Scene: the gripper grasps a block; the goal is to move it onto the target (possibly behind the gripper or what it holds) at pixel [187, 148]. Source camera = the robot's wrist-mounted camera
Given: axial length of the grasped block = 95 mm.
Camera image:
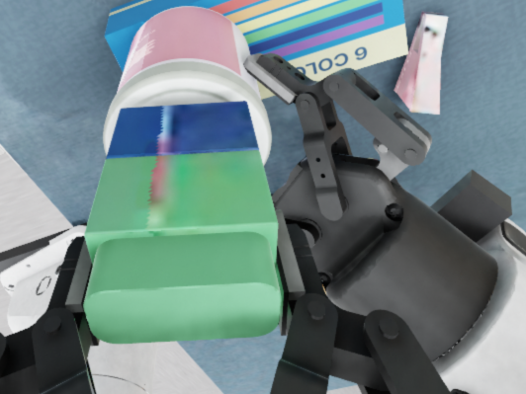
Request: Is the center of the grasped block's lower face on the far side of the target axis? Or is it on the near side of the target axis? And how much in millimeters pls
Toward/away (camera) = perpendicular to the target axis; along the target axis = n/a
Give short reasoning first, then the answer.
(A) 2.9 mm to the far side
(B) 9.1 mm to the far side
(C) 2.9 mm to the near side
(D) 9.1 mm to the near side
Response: Leading end at [187, 154], target at [187, 148]
Gap along the axis ≈ 15.5 mm
Pushed straight on, it lands at [188, 135]
Its miss has a component of 12.7 px to the near side
Scale that way ≈ 1.4 px/mm
Offset = 12.7 / 1.4 = 9.1 mm
=> D
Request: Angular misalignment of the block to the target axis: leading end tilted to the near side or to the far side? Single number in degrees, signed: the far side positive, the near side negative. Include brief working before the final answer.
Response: Leading end at [187, 154]
50 mm back along its center line: [187, 231]
If it were straight, that would be at [185, 236]
The difference has a component of 4.8 px to the near side
At about 1.6 px/mm, that's 4.8 / 1.6 = 3.0 mm
Its tail end leans asin(3.0 / 50) = 3° that way, so its leading end points to the far side
=> 3
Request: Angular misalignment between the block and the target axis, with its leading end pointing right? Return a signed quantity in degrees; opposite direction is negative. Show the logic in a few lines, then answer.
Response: Leading end at [187, 154]
50 mm back along its center line: [187, 231]
If it were straight, that would be at [185, 236]
The difference has a component of 2.1 px right
At about 2.46 px/mm, that's 2.1 / 2.46 = 0.9 mm
Its tail end leans asin(0.9 / 50) = 1° that way, so its leading end points left
=> -1
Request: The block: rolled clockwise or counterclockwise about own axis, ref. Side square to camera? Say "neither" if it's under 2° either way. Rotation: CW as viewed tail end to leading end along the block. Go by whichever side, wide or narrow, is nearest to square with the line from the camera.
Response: Counterclockwise
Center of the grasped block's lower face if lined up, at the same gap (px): [186, 167]
